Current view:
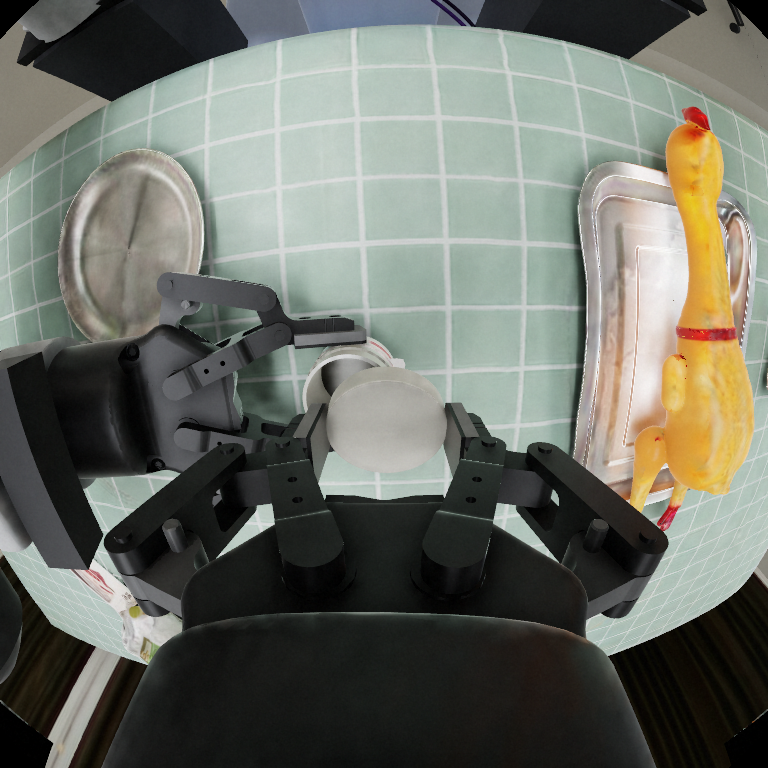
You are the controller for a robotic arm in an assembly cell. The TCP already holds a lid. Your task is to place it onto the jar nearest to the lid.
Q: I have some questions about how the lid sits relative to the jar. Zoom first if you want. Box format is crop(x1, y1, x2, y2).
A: crop(270, 310, 520, 560)
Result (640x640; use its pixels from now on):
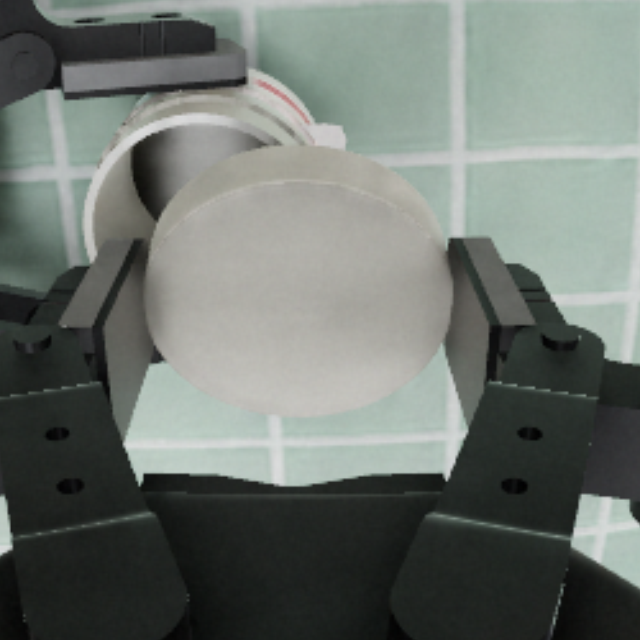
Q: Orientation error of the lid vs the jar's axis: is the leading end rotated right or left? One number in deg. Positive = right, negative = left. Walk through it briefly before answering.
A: Leading end at [298, 271]
10 mm back along its center line: [298, 308]
If it were straight, that would be at [298, 295]
The difference has a component of 1.9 px right
At about 5.92 px/mm, that's 1.9 / 5.92 = 0.3 mm
Its rear end leans asin(0.3 / 10) = 2° that way, so its leading end points left
Answer: -2
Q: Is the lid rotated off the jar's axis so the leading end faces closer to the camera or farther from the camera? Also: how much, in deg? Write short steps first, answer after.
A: If it were straight, the lid would be seen about 23° from end-on
It's seen about 39° from end-on
Its rear end leans 39 - 23 = 16° farther from the camera, so its leading end points closer to the camera
Answer: closer, 16°
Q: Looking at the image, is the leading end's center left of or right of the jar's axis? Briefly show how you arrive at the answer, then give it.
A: Leading end at [298, 271], jar at [202, 232]
Gap along the axis ≈ 9.8 mm
Pushed straight on, it lands at [298, 250]
Its miss has a component of 97.3 px right
Scale that way ≈ 5.33 px/mm
Offset = 97.3 / 5.33 = 18.3 mm
Answer: right
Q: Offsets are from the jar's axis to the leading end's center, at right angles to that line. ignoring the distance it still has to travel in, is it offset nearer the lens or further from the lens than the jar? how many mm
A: further from the lens, 1.1 mm
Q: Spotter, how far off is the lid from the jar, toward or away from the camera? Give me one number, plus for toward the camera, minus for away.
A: -1.1 mm
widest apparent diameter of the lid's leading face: 296 px
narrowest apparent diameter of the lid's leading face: 232 px
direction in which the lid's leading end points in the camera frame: [0.01, -0.55, 0.83]
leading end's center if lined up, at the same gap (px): [197, 252]
